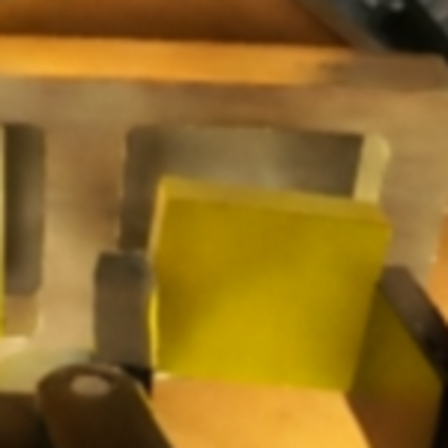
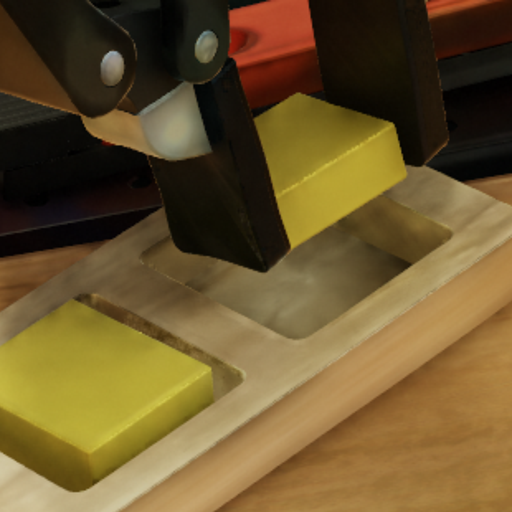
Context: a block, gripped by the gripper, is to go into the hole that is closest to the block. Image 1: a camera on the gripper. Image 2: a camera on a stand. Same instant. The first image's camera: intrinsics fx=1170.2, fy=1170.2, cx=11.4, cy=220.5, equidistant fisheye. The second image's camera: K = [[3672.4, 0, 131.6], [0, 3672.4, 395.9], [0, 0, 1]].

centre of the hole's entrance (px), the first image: (245, 241)
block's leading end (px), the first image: (252, 272)
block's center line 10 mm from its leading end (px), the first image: (262, 299)
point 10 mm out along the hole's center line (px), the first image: (255, 277)
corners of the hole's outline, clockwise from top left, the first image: (125, 123), (391, 133), (347, 343), (108, 339)
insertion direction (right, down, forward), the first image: [0.02, -0.52, 0.85]
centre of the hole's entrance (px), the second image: (296, 246)
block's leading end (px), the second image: (290, 203)
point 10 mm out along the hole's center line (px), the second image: (292, 197)
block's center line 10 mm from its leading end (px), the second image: (276, 151)
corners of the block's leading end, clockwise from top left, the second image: (170, 231), (311, 145), (411, 176), (268, 265)
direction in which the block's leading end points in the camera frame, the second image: [0.25, 0.84, 0.48]
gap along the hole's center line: 8.8 mm
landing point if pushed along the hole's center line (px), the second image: (294, 247)
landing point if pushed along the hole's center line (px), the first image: (243, 239)

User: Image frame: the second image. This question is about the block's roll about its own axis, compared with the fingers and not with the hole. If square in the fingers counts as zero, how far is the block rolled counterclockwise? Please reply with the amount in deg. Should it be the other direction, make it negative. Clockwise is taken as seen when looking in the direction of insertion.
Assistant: -4

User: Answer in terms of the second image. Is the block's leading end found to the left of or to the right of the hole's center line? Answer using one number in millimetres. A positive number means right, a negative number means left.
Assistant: -0.4

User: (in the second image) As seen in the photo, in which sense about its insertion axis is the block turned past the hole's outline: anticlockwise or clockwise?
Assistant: clockwise

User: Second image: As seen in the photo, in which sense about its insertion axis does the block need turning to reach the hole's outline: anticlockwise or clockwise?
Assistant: anticlockwise

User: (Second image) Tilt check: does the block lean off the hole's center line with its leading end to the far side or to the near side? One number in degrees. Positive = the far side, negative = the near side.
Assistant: -7

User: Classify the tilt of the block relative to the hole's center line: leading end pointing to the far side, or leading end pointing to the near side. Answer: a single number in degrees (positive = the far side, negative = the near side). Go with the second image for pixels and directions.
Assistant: -7
